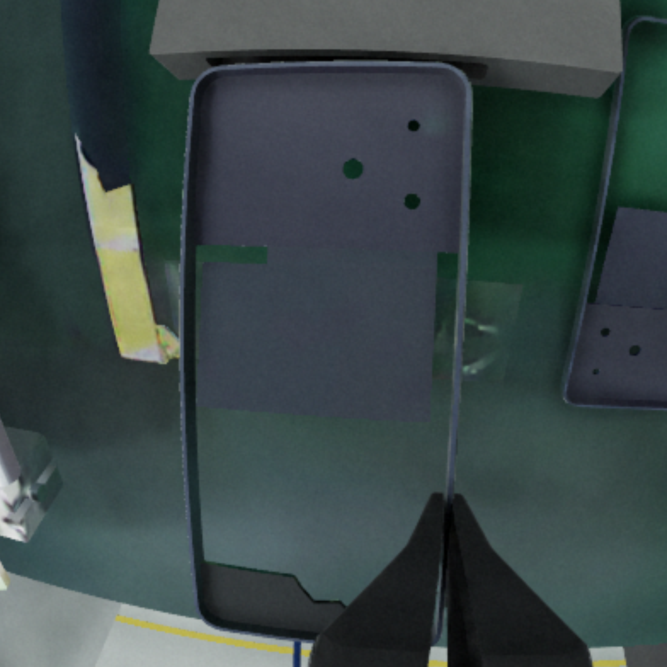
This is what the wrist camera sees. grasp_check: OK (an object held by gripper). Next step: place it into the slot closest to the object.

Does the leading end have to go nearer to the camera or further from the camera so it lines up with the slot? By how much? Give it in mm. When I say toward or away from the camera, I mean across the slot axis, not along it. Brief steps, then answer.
Leading end at (329,63), slot at (344,64)
Gap along the axis ≈ 4.2 mm
Pushed straight in, it lands at (331,49)
Its miss has a component of 13.4 px nearer to the camera
Scale that way ≈ 1.33 px/mm
Offset = 13.4 / 1.33 = 10.1 mm
=> further, 10.1 mm
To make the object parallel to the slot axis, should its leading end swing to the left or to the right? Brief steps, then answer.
Leading end at (329,63)
50 mm back along its center line: (319,247)
If it were straight, that would be at (313,246)
The difference has a component of 6.0 px to the right
At about 3.85 px/mm, that's 6.0 / 3.85 = 1.6 mm
Its back end leans asin(1.6 / 50) = 2° that way, so its leading end points to the left
=> right
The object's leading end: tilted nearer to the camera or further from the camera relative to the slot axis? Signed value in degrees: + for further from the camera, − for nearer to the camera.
-2
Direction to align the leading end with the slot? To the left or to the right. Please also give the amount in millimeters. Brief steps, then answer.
Leading end at (329,63), slot at (344,64)
Gap along the axis ≈ 4.2 mm
Pushed straight in, it lands at (331,49)
Its miss has a component of 14.6 px to the left
Scale that way ≈ 3.58 px/mm
Offset = 14.6 / 3.58 = 4.1 mm
=> right, 4.1 mm
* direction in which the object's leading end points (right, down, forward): [0.04, -1.00, -0.08]
